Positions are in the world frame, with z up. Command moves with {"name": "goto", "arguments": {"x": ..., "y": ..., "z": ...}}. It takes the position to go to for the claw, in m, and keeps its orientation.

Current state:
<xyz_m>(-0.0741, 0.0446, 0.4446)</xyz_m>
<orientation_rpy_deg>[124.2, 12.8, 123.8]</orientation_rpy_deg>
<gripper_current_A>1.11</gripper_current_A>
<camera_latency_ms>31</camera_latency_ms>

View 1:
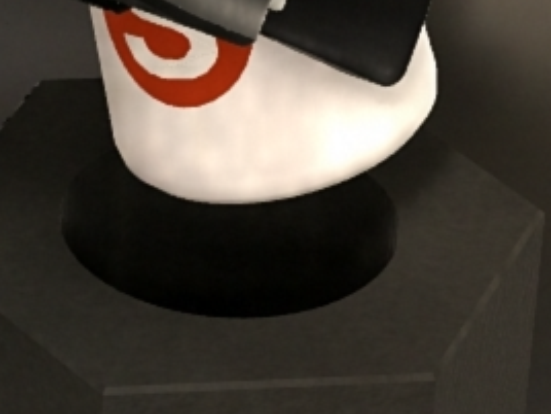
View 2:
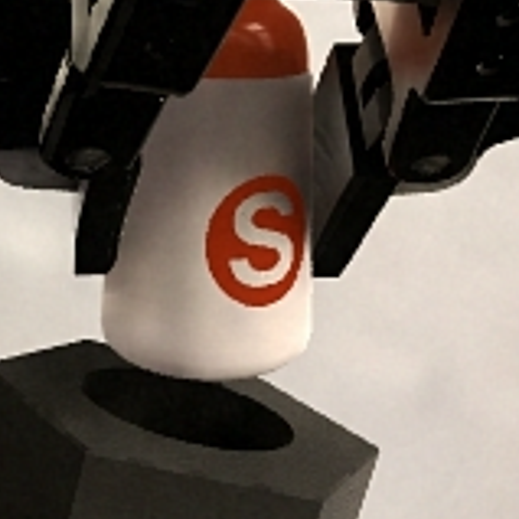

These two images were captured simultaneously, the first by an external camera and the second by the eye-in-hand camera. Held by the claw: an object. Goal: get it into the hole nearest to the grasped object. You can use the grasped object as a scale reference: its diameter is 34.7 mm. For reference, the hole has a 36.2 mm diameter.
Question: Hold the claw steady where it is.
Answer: {"name": "goto", "arguments": {"x": -0.0741, "y": 0.0446, "z": 0.4446}}
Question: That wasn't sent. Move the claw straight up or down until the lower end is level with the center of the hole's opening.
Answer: {"name": "goto", "arguments": {"x": -0.0741, "y": 0.0446, "z": 0.4349}}
